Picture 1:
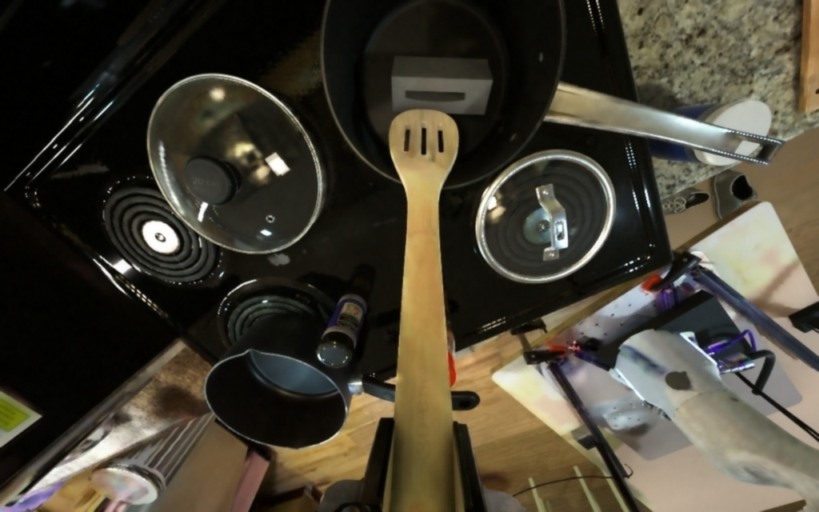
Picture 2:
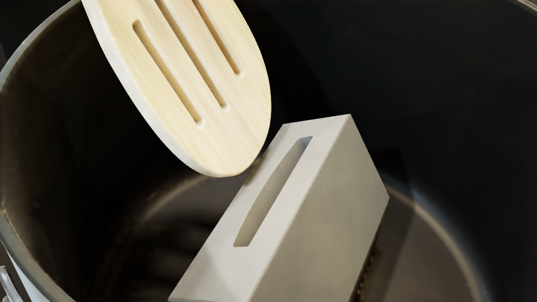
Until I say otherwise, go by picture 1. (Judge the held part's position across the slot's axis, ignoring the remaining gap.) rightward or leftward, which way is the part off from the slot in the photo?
leftward
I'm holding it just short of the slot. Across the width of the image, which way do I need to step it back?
To the right.
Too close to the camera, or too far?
Too far.
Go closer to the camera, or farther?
Closer.
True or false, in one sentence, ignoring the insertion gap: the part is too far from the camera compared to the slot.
True, it is too far from the camera.
